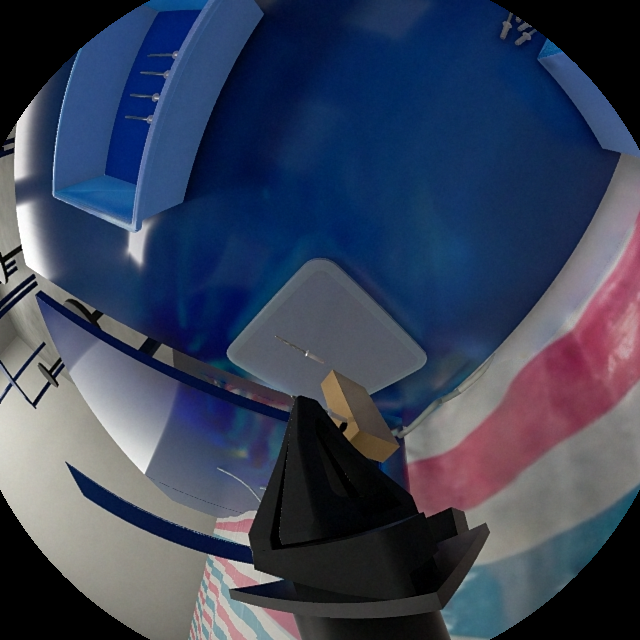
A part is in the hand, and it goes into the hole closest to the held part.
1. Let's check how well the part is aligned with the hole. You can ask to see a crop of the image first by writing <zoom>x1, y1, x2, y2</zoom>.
<zoom>290, 370, 390, 470</zoom>
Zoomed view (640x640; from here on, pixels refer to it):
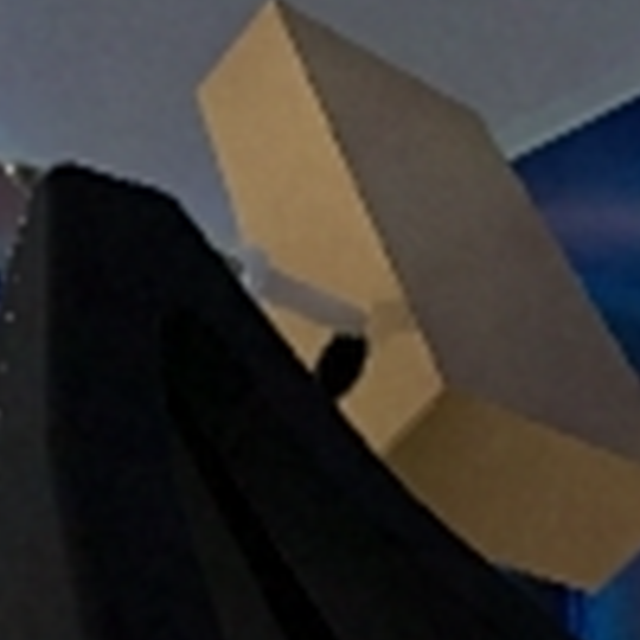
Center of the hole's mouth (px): (340, 363)
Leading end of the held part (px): (361, 324)
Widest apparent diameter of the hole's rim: 69 px
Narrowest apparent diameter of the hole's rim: 39 px
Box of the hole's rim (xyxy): [317, 331, 364, 395]
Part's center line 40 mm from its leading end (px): (65, 193)
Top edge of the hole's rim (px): (356, 331)
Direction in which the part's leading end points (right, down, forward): [0.69, 0.52, 0.50]
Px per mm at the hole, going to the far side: 5.4
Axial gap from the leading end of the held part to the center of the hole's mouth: 2 mm
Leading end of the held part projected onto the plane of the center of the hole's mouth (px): (376, 331)
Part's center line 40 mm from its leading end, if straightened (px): (27, 163)

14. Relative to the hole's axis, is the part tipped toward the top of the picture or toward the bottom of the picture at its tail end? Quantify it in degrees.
Down, 1 degree

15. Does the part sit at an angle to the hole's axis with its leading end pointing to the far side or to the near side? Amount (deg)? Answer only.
Far side, 13 degrees

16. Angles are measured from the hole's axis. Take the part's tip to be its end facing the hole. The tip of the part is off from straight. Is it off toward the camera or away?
away

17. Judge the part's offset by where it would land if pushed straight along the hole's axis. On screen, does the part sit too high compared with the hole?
Yes

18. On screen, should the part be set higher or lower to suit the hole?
lower
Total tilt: 13 degrees
